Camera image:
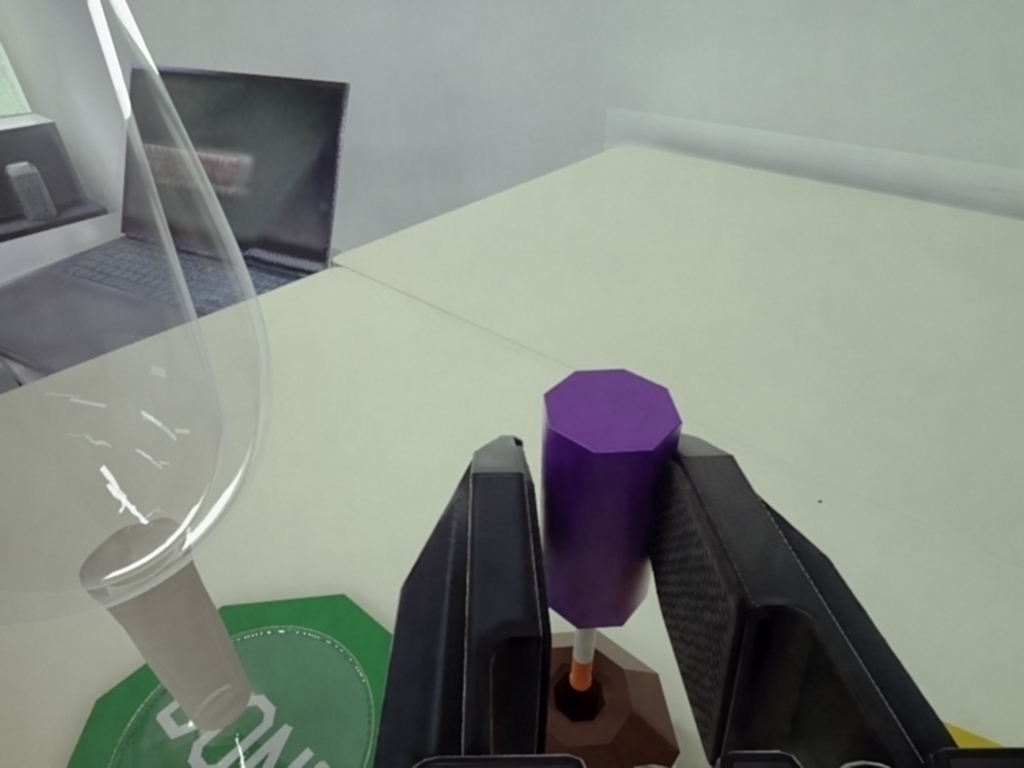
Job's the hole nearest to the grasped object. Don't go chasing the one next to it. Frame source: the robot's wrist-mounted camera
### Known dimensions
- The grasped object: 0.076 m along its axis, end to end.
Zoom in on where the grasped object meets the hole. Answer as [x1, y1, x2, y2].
[480, 540, 690, 750]
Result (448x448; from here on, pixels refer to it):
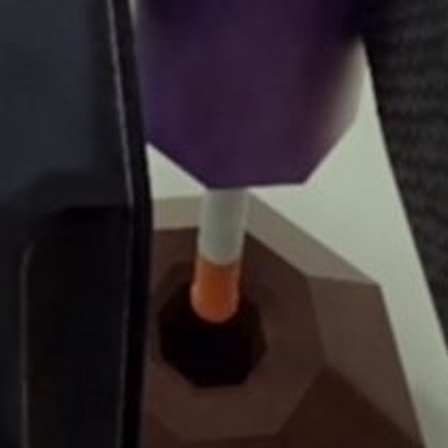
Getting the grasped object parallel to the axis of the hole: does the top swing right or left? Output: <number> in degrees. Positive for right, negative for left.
0
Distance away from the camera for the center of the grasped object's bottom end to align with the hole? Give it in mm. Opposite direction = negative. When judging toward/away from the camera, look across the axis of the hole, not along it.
2
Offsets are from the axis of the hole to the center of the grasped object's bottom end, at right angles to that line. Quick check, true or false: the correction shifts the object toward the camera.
False
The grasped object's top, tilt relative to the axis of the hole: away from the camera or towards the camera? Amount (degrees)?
Towards, 1°
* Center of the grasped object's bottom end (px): (213, 307)
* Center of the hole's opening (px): (212, 325)
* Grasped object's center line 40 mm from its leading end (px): (240, 60)
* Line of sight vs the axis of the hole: 27°
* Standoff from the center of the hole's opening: 7 mm
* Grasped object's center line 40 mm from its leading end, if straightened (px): (241, 54)
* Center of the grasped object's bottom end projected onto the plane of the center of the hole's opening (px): (209, 343)
